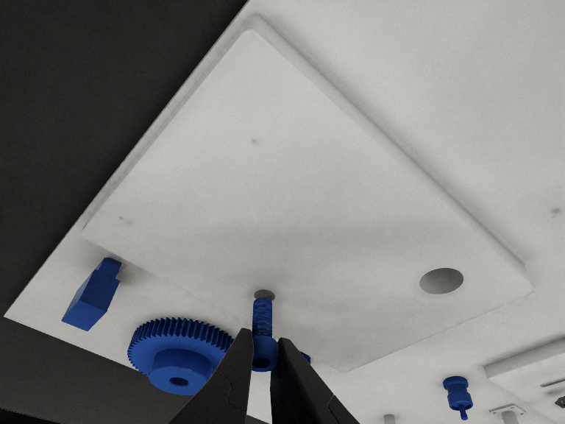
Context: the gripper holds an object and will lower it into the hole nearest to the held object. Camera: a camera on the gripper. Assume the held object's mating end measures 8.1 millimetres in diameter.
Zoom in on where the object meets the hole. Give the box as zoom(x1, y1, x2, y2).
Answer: zoom(210, 270, 320, 380)
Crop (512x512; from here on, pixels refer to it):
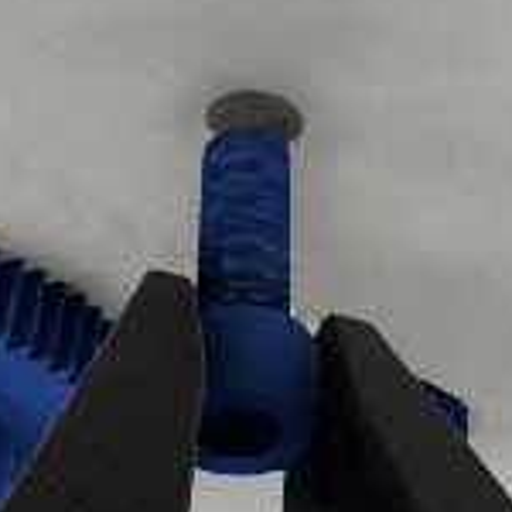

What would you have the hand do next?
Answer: Swing the object's tail end 4 degrees left and 5 degrees farther from the camera, pivoting on its leading end. Then guide it straight in.

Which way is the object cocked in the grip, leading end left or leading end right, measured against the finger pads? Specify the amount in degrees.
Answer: 3 degrees left

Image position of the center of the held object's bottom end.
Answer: (246, 155)

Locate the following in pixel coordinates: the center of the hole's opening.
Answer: (254, 121)

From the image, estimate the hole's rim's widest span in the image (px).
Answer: 96

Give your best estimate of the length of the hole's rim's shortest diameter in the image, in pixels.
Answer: 57

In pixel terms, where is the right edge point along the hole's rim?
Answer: (302, 126)

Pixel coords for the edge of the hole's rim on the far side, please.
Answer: (251, 150)

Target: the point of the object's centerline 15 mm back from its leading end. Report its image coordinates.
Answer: (242, 294)

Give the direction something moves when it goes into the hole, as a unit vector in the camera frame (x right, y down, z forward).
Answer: [0.06, -0.67, 0.74]

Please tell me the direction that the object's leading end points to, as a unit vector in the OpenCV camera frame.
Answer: [-0.02, -0.61, 0.79]

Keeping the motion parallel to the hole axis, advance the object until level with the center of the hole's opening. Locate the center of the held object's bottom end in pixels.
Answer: (250, 122)

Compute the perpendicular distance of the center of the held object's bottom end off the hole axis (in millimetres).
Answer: 0.5
